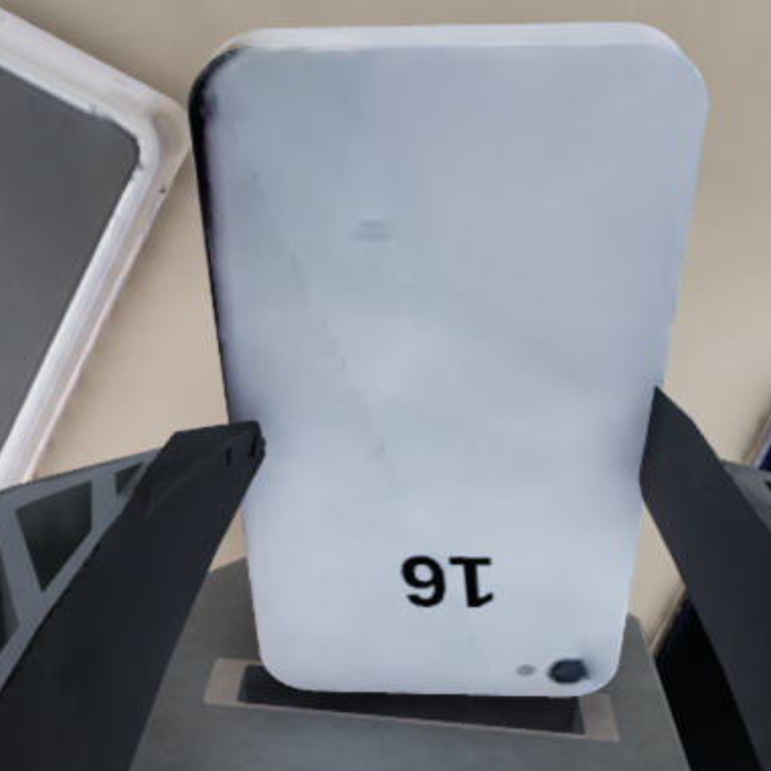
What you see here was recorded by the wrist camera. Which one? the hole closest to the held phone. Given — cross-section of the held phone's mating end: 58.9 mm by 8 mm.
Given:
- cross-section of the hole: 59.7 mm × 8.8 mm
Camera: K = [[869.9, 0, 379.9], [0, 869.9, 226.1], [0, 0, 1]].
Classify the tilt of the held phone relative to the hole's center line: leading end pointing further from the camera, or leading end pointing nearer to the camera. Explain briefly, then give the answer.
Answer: If it were straight, the held phone would be seen about 48° from end-on
It's seen about 35° from end-on
Its rear end leans 48 - 35 = 13° nearer to the camera, so its leading end points further from the camera
Final answer: further
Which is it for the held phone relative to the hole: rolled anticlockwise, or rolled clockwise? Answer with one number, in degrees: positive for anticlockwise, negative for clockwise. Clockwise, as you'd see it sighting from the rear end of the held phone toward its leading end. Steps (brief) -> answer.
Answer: Across its leading end, its midline runs from x=289, y=670 to x=585, y=677
Matched to the hole, that would run from x=289, y=668 to x=585, y=679
So it's rolled about 1° anticlockwise
Final answer: +1
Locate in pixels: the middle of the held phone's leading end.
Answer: x=436, y=673
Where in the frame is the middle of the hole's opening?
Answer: x=410, y=698
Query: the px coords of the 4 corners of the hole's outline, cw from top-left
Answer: x=246, y=663, x=577, y=694, x=585, y=735, x=235, y=702
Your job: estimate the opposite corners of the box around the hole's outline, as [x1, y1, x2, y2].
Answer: [235, 663, 585, 735]
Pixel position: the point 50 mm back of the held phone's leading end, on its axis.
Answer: x=437, y=454
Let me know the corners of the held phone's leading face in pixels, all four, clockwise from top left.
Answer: x=292, y=649, x=581, y=656, x=589, y=699, x=286, y=691
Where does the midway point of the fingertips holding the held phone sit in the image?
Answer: x=442, y=422
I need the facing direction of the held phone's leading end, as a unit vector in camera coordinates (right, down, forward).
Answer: [0.03, 0.88, 0.47]
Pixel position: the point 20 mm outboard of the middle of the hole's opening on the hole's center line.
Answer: x=418, y=601
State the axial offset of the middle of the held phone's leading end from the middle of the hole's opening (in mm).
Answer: 5.7 mm
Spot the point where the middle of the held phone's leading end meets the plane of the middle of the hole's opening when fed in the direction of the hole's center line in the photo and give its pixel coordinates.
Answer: x=433, y=700
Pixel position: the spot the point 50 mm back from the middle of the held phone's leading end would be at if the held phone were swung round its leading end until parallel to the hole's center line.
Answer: x=460, y=412
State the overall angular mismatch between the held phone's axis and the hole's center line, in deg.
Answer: 14°
